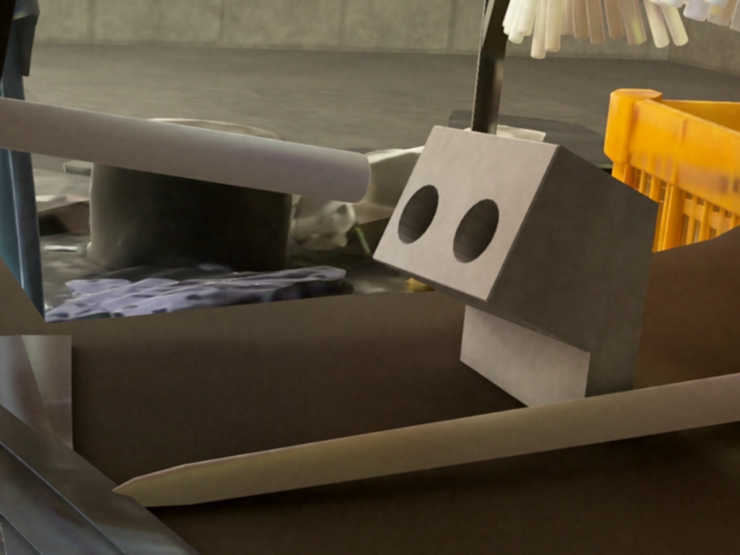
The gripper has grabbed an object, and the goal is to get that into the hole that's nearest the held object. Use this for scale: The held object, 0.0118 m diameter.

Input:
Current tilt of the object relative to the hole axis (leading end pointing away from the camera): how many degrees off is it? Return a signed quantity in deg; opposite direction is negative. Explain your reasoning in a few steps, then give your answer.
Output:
If it were straight, the object would be seen about 64° from end-on
It's seen about 73° from end-on
Its tail end leans 73 - 64 = 9° away from the camera, so its leading end points towards the camera
=> -9
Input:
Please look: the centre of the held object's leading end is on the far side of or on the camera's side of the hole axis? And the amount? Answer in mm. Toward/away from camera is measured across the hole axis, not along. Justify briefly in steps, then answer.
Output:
Leading end at (364, 179), hole at (475, 230)
Gap along the axis ≈ 34.0 mm
Pushed straight in, it lands at (476, 238)
Its miss has a component of 4.0 px towards the camera
Scale that way ≈ 2.13 px/mm
Offset = 4.0 / 2.13 = 1.9 mm
=> 1.9 mm to the camera's side
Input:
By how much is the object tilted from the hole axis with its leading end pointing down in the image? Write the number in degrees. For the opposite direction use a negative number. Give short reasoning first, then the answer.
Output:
Leading end at (364, 179)
50 mm back along its center line: (149, 146)
If it were straight, that would be at (177, 81)
The difference has a component of 71.0 px down in the image
At about 4.62 px/mm, that's 71.0 / 4.62 = 15.4 mm
Its tail end leans asin(15.4 / 50) = 18° that way, so its leading end points up in the image
=> -18
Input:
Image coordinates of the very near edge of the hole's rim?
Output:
(492, 239)
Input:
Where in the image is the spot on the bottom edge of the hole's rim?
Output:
(458, 262)
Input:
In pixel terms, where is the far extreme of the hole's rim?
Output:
(459, 222)
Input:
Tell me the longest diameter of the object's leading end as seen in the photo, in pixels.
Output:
49
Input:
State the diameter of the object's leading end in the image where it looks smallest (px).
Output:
14
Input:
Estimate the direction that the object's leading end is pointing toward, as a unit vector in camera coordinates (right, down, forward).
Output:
[0.94, 0.13, 0.30]
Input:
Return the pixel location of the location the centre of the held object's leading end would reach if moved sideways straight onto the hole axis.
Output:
(364, 172)
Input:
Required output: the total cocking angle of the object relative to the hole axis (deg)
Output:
20
